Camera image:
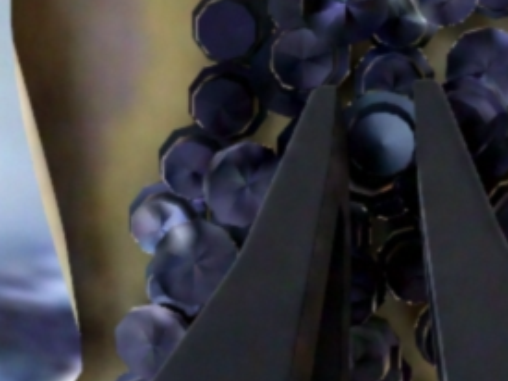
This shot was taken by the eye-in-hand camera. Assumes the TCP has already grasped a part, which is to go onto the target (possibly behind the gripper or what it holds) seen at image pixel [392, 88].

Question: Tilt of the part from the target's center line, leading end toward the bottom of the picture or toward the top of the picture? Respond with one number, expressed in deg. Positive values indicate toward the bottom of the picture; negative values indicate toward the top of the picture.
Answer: -4

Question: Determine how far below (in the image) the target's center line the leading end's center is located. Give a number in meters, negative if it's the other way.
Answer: 0.005

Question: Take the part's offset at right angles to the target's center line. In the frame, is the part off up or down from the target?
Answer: down

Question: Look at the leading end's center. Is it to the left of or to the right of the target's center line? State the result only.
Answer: left

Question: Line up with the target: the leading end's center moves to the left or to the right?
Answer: right
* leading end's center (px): (382, 132)
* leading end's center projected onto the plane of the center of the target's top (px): (386, 118)
